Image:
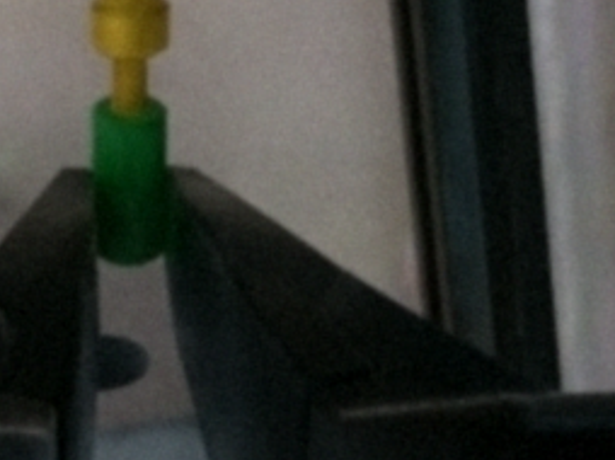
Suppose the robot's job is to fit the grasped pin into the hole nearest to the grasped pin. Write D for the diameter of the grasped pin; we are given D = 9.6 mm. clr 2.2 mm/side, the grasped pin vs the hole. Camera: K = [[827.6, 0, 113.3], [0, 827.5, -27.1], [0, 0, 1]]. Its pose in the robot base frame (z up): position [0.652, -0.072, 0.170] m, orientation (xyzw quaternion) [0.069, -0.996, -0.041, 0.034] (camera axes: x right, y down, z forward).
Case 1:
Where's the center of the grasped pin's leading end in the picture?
[128, 246]
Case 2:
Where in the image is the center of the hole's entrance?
[99, 361]
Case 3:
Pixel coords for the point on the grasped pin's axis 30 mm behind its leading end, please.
[129, 31]
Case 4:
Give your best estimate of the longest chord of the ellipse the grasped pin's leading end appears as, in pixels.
73 px
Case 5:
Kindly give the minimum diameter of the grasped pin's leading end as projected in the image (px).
44 px
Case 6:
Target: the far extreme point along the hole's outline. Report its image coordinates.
[99, 334]
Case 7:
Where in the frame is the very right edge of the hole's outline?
[150, 360]
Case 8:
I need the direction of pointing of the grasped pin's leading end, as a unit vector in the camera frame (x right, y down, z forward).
[0.00, 0.96, 0.29]
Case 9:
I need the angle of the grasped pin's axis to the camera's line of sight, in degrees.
55 degrees
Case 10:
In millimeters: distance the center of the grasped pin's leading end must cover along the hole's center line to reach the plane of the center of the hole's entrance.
17.6 mm
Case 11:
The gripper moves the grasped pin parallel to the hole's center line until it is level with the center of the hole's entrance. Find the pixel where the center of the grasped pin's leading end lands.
[129, 375]
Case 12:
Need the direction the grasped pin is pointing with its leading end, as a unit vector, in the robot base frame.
[-0.15, 0.97, -0.21]
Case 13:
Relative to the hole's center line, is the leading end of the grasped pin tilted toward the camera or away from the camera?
Away
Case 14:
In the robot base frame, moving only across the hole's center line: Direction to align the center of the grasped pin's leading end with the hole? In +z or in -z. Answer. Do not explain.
-z
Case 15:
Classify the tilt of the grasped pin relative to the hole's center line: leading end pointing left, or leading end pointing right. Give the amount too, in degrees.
Left, 1 degree
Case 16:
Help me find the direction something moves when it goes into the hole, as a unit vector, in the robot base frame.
[-0.15, 0.99, 0.00]
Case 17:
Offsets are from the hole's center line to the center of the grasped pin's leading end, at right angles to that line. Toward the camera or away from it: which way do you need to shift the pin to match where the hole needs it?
Away
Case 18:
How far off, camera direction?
3.5 mm too close to the camera.
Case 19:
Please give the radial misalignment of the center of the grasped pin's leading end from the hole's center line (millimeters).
5.3 mm
